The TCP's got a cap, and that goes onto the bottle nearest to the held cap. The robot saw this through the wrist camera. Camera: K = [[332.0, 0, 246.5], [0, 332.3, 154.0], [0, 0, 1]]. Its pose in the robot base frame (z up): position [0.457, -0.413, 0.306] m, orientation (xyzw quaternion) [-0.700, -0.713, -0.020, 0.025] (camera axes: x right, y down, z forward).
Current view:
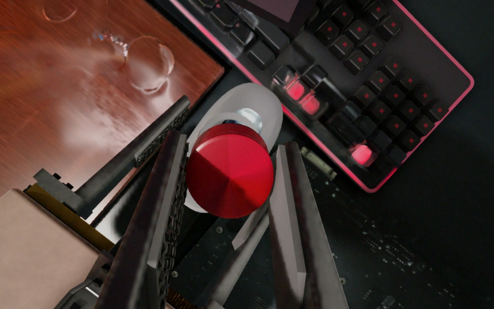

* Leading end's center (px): [230, 162]
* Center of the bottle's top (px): [229, 143]
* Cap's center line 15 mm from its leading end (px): [230, 175]
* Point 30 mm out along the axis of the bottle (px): [230, 139]
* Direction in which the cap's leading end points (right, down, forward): [-0.05, -0.27, 0.96]
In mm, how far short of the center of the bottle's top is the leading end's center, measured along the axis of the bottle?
Hard to tell when looking along the axis: probably 2 to 16 mm. A side view would help.
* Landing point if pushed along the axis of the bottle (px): [230, 162]
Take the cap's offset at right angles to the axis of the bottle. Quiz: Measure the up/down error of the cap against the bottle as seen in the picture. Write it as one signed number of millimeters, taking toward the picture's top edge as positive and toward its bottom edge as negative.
-7 mm
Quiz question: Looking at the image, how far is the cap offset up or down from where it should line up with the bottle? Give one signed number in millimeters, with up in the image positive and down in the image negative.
-7 mm
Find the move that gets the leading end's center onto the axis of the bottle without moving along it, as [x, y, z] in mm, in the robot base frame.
[-7.4, -0.5, 0.0]
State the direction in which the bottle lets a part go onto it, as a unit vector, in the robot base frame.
[0.00, 0.00, -1.00]
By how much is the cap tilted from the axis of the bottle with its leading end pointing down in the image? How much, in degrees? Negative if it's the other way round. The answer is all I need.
-16
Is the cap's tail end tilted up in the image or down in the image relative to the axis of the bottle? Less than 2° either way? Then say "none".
Down
